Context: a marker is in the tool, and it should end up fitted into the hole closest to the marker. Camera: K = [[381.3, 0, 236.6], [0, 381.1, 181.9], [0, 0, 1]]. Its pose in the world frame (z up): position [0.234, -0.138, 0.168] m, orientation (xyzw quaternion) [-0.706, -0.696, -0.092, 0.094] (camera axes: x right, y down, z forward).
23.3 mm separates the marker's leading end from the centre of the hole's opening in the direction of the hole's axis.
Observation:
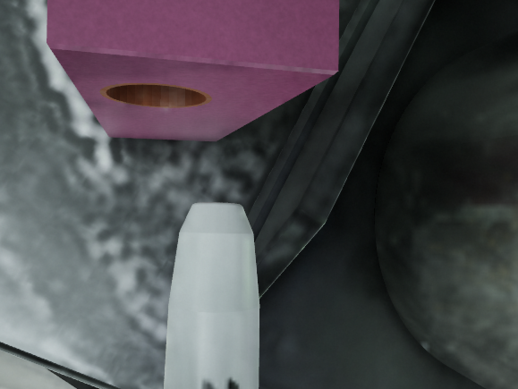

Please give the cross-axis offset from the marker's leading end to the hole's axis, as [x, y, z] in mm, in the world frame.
[-0.4, -12.5, -6.4]
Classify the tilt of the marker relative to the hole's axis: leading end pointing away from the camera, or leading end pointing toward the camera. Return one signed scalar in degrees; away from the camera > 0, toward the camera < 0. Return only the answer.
+6
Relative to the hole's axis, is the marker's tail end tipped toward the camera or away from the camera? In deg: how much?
Toward, 6°
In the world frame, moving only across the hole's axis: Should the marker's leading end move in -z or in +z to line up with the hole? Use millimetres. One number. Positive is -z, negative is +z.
+6.4
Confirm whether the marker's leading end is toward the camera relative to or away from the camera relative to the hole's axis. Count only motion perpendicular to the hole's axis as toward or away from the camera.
Toward
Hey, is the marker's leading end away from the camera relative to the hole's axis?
No
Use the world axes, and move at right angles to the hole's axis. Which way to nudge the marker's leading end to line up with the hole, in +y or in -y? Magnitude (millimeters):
-y, 12.5 mm
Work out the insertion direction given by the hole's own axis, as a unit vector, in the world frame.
[-1.00, 0.03, 0.00]
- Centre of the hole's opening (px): (157, 97)
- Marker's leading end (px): (217, 203)
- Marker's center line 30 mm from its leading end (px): (214, 349)
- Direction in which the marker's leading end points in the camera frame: [0.01, -0.99, 0.12]
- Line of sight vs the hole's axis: 77°
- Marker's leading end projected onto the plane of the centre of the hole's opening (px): (218, 94)
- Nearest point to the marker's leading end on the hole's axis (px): (155, 202)
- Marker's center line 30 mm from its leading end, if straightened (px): (215, 343)
